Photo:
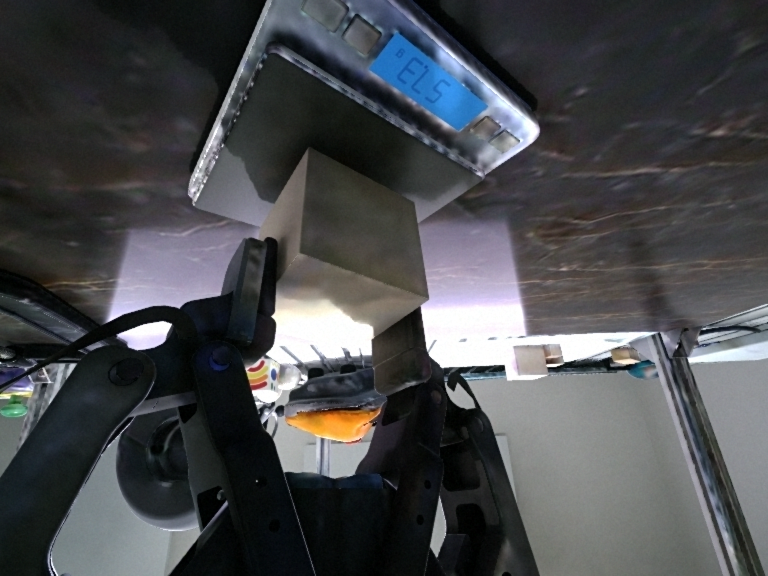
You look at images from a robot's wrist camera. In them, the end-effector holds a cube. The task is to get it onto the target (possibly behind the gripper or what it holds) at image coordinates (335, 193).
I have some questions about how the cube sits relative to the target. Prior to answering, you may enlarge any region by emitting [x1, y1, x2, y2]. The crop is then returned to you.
[70, 0, 530, 460]
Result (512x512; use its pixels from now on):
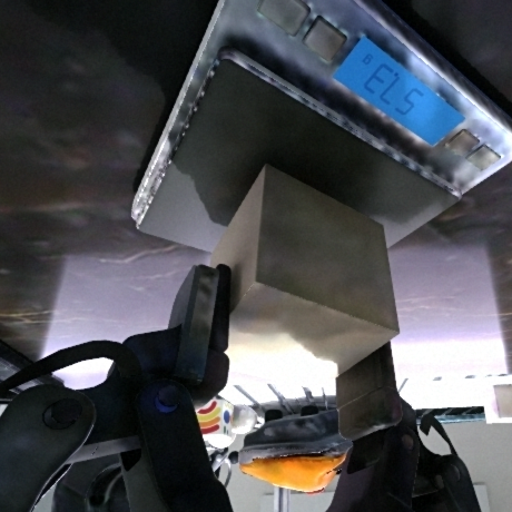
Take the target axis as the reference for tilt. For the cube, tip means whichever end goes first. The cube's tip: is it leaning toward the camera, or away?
away
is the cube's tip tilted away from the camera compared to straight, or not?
yes
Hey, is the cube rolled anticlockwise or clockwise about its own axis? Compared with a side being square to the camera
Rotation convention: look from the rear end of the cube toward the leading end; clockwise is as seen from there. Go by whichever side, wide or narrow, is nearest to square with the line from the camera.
clockwise
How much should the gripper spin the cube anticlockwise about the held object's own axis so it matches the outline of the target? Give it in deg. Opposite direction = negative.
-1.8
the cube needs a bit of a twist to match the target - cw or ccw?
cw
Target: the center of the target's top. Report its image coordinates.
(295, 215)
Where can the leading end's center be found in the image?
(295, 239)
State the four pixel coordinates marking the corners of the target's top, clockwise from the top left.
(220, 47), (466, 199), (328, 288), (134, 230)
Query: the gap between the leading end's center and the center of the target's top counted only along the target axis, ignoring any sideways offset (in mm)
12
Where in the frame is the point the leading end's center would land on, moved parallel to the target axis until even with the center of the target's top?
(295, 215)
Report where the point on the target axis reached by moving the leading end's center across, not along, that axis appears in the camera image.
(295, 239)
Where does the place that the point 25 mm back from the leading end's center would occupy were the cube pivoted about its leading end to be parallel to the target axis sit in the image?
(295, 296)
